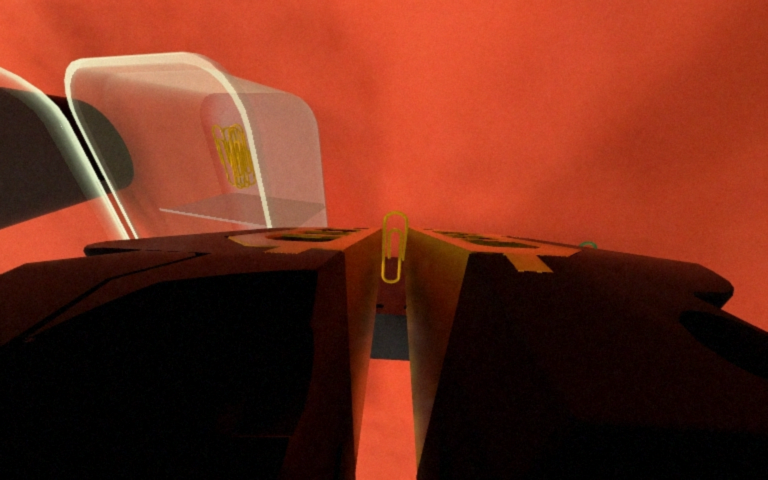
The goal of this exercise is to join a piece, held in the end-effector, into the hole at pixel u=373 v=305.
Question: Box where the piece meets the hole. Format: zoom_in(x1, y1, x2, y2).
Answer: zoom_in(320, 190, 460, 330)
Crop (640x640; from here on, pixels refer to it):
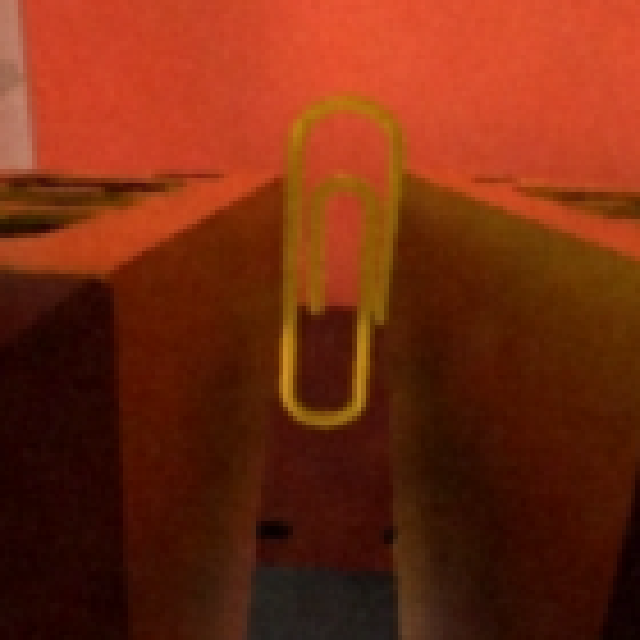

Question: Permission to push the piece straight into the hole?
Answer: Not yet. Swing the piece's tail end 10 degrees away from the camera, pivoting on its leading end. Shift the piece 7.1 mm left and 2.0 mm toward the camera. Then slide it straight in.

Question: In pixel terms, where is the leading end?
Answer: (322, 424)

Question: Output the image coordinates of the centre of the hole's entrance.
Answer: (245, 529)

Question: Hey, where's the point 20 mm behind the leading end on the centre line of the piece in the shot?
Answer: (330, 255)

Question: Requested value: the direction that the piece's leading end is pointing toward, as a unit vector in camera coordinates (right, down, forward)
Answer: [-0.02, 0.80, 0.60]

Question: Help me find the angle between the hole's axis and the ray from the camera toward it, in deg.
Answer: 48

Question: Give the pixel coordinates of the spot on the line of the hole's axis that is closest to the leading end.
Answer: (244, 437)

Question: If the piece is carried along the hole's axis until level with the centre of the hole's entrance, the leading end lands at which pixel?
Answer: (319, 515)

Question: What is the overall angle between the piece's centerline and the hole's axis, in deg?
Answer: 10
